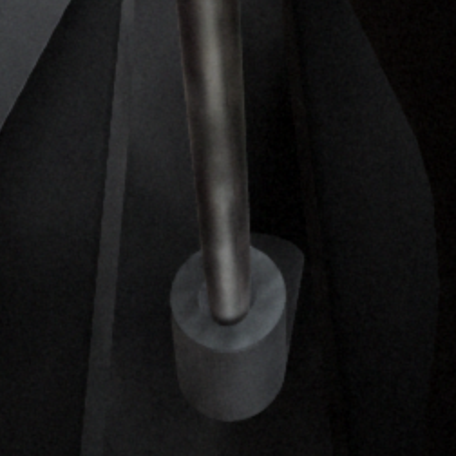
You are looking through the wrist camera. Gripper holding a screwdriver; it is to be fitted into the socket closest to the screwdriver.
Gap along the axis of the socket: 1.3 mm
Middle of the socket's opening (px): (228, 294)
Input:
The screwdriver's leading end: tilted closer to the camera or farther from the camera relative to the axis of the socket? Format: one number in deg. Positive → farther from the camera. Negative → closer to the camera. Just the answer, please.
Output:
2.7
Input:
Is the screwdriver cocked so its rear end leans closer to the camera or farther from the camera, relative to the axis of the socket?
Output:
Closer
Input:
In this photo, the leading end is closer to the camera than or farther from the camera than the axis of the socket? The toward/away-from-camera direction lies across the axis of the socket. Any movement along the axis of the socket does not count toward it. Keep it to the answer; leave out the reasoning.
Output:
Closer
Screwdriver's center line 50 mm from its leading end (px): (215, 79)
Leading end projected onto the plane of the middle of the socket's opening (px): (230, 316)
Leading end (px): (230, 310)
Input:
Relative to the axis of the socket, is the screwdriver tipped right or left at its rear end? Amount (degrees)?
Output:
Left, 0.6 degrees
